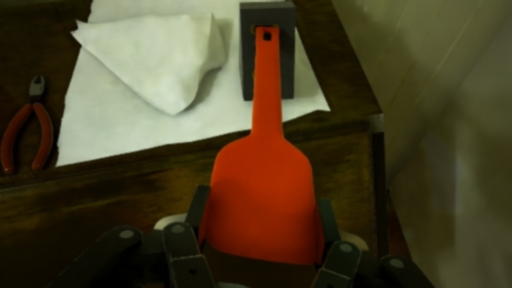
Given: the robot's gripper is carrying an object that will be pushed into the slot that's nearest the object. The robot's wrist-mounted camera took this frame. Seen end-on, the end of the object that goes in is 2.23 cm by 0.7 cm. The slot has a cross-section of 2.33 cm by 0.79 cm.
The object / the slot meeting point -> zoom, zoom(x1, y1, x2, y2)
zoom(210, 0, 310, 100)
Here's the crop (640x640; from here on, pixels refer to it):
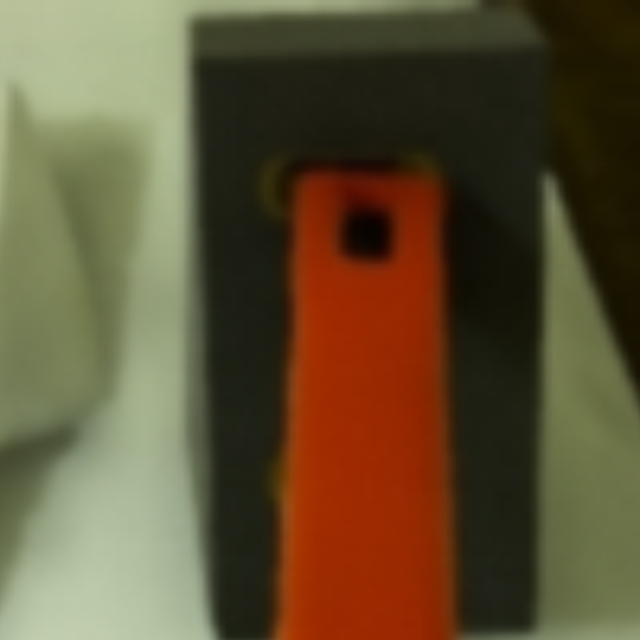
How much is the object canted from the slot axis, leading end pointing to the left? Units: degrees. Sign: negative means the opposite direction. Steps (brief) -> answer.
Leading end at (370, 189)
50 mm back along its center line: (368, 339)
If it were straight, that would be at (399, 277)
The difference has a component of 29.2 px to the left
At about 7.37 px/mm, that's 29.2 / 7.37 = 4.0 mm
Its back end leans asin(4.0 / 50) = 5° that way, so its leading end points to the right
=> -5
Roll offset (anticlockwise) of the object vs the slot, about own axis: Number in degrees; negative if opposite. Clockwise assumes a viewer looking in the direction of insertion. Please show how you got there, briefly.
Across its leading end, its midline runs from (299, 185) to (441, 192)
Matched to the slot, that would run from (299, 189) to (442, 188)
So it's rolled about 3° clockwise
=> -3
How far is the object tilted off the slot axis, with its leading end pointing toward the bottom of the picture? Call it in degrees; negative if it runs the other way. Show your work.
Leading end at (370, 189)
50 mm back along its center line: (368, 339)
If it were straight, that would be at (399, 277)
The difference has a component of 64.1 px toward the bottom of the picture
At about 7.32 px/mm, that's 64.1 / 7.32 = 8.8 mm
Its back end leans asin(8.8 / 50) = 10° that way, so its leading end points toward the top of the picture
=> -10
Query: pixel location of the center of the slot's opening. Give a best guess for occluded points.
(350, 186)
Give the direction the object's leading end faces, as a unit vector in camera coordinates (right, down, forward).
[0.03, -0.63, 0.77]
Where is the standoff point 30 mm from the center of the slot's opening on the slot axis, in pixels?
(365, 236)
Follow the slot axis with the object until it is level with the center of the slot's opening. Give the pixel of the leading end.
(368, 183)
